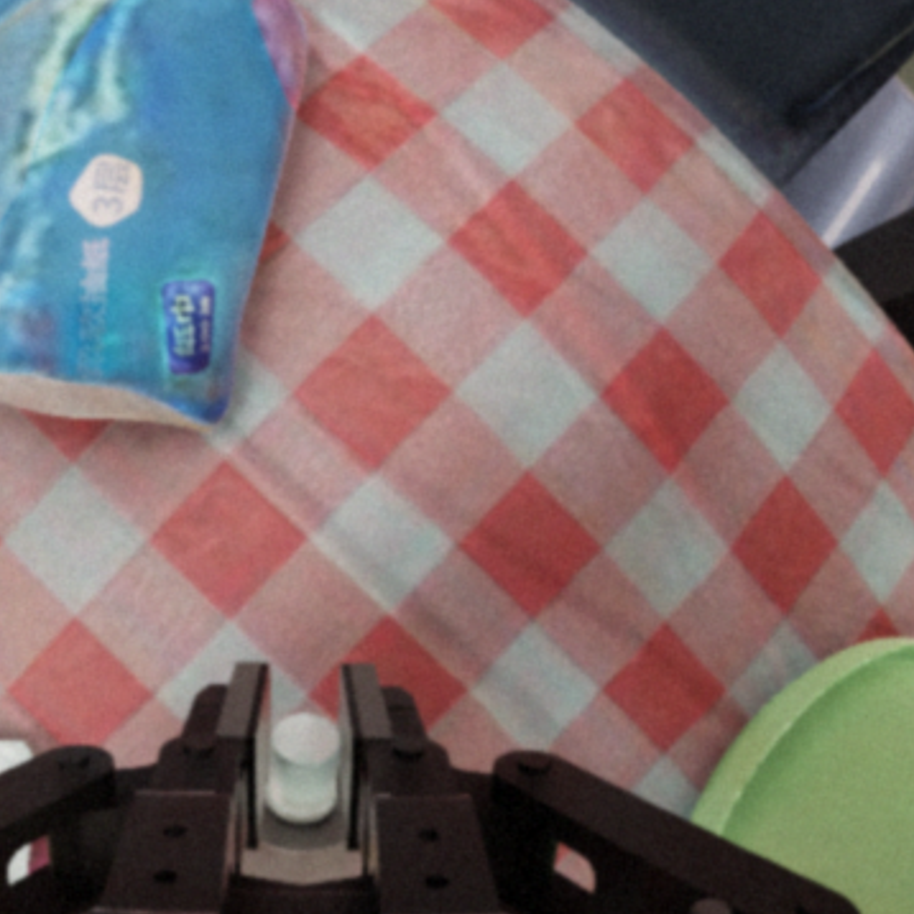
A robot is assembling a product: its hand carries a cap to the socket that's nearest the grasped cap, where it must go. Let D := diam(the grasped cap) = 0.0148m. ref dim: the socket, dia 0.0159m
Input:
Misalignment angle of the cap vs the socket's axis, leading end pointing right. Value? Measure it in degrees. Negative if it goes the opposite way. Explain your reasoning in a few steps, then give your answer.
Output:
Leading end at x=301, y=795
10 mm back along its center line: x=303, y=766
If it were straight, that would be at x=302, y=761
The difference has a component of 1.3 px right
At about 4.94 px/mm, that's 1.3 / 4.94 = 0.3 mm
Its rear end leans asin(0.3 / 10) = 2° that way, so its leading end points left
Answer: -2
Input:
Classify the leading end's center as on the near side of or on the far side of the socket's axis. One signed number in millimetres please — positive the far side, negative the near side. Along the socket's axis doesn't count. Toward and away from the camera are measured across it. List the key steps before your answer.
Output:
Leading end at x=301, y=795, socket at x=302, y=800
Gap along the axis ≈ 1.0 mm
Pushed straight in, it lands at x=301, y=798
Its miss has a component of 2.0 px to the far side
Scale that way ≈ 3.33 px/mm
Offset = 2.0 / 3.33 = 0.6 mm
Answer: 0.6
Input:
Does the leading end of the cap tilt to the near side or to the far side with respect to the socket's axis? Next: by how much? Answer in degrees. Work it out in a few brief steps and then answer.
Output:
If it were straight, the cap would be seen about 44° from end-on
It's seen about 37° from end-on
Its rear end leans 44 - 37 = 7° to the near side, so its leading end points to the far side
Answer: 7° to the far side
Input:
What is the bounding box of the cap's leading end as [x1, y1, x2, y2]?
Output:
[266, 768, 336, 823]
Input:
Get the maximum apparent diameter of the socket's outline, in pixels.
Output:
75
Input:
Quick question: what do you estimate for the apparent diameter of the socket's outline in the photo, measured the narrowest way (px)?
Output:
53
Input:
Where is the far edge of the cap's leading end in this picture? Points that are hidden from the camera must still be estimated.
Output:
x=302, y=768
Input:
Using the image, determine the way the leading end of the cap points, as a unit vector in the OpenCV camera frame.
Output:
[-0.03, 0.84, 0.54]
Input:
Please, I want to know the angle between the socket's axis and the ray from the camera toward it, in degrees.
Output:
44
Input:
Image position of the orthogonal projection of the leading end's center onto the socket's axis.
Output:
x=302, y=797
